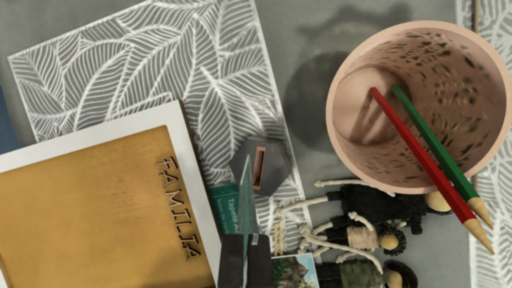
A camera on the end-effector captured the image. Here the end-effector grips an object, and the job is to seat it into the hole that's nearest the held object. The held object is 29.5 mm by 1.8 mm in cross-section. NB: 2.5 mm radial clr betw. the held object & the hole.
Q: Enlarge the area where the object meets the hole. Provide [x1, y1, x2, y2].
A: [140, 100, 270, 230]
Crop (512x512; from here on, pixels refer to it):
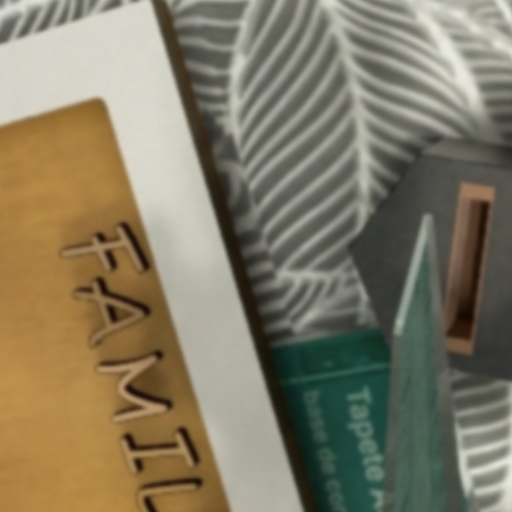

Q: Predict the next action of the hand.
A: Swing the object's tail end 13° to the left, pivoting on its leading end. Twist it 7° anticlockwise, as seen from its tail end. Move the object 12.0 mm to the right. Then push it straight in.

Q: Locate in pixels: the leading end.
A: x=412, y=272

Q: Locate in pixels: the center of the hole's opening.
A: x=466, y=269

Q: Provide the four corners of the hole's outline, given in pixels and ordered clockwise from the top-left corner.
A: x=462, y=196, x=490, y=201, x=471, y=341, x=443, y=336

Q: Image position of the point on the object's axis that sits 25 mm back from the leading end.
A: x=412, y=298

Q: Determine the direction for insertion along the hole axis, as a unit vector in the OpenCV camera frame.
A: [0.19, -0.15, 0.97]

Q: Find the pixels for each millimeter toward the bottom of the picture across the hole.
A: 4.1

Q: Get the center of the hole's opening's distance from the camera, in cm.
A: 26.3 cm

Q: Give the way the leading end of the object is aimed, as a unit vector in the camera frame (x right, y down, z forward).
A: [-0.04, -0.13, 0.99]

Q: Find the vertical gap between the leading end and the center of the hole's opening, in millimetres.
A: 4.7 mm

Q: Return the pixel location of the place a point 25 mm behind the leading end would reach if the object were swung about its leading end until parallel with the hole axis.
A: x=385, y=300

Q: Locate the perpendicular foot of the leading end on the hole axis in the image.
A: x=463, y=274

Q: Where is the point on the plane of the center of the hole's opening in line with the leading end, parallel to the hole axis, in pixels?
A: x=417, y=268
